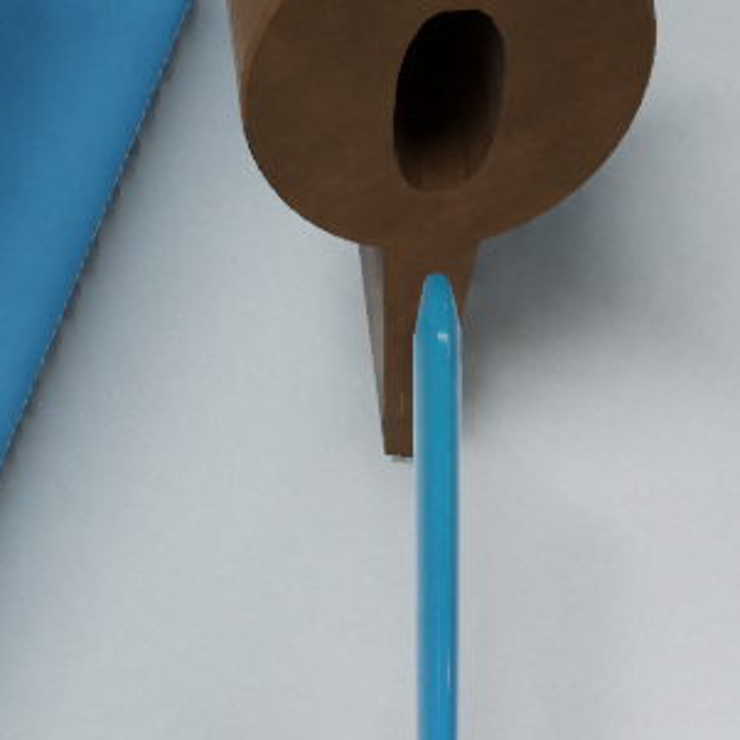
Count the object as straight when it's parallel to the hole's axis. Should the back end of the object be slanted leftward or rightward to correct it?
It should be slanted rightward.
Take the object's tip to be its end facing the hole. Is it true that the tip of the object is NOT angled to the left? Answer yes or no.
yes
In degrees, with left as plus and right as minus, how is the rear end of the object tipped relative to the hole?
+8°
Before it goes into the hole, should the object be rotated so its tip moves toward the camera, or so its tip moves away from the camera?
It should be rotated so its tip moves away from the camera.
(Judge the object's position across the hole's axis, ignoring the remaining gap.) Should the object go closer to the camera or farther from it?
Closer
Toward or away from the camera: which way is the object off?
Away from the camera
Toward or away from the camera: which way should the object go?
Toward the camera
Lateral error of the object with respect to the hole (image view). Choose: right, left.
Left
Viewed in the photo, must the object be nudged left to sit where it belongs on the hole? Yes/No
No
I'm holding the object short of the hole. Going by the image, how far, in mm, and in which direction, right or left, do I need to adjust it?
3 mm, right
